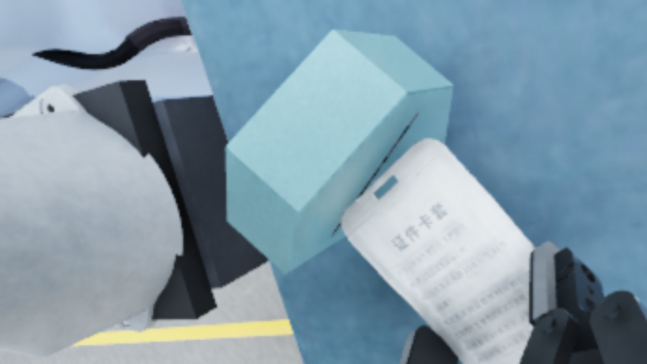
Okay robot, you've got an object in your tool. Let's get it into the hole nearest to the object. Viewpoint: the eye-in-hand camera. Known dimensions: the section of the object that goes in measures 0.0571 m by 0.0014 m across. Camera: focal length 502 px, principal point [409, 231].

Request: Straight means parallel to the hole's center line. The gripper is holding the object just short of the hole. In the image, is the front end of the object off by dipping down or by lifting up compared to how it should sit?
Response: up
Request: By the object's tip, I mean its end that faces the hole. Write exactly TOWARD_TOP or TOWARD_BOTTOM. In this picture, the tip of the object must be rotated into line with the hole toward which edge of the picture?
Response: TOWARD_BOTTOM
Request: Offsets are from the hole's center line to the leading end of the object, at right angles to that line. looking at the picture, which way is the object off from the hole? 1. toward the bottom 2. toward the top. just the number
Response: 2
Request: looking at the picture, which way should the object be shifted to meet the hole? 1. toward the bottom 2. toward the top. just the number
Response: 1
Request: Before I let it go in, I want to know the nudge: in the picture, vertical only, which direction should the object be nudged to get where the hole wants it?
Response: Down
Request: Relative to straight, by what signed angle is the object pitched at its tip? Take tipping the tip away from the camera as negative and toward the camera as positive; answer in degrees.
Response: +9°
